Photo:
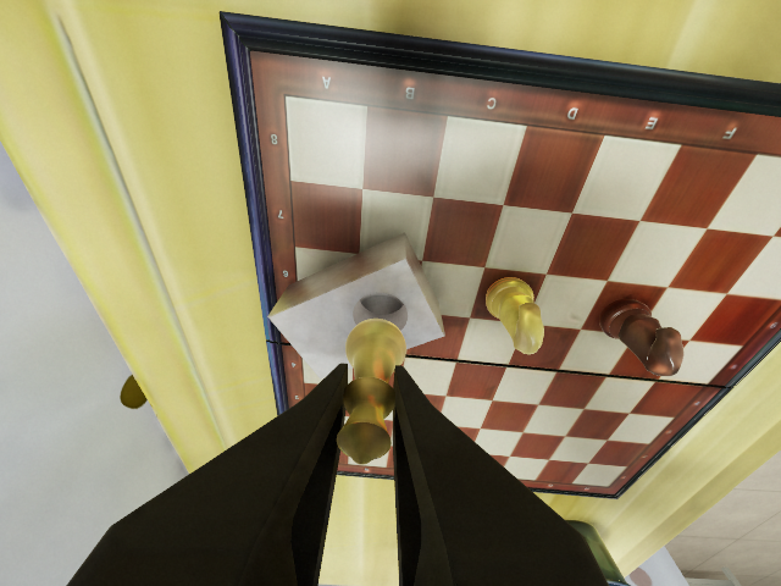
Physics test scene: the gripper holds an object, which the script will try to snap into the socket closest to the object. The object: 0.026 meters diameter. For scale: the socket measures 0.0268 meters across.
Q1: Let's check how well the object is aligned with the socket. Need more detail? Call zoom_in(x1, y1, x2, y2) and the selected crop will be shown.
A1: zoom_in(250, 280, 520, 550)
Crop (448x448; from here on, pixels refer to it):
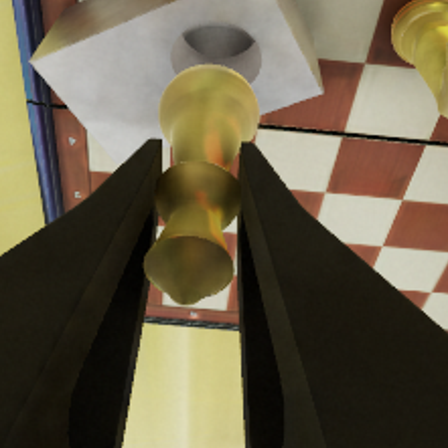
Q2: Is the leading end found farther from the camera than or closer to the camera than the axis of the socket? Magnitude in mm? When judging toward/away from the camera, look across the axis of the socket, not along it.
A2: Farther, 1.7 mm
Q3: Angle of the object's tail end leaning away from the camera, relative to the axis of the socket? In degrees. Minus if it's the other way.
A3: -6
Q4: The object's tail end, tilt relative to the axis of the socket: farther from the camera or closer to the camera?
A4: Closer
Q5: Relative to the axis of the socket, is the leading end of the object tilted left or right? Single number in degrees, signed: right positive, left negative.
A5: 1
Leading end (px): (210, 102)
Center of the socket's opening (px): (216, 60)
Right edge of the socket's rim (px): (261, 65)
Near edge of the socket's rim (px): (220, 21)
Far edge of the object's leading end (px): (206, 139)
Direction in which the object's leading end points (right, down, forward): [0.03, -0.42, 0.91]
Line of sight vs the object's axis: 35°
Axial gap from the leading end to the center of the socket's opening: 17.2 mm
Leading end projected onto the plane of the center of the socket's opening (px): (214, 65)
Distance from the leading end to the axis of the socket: 1.8 mm
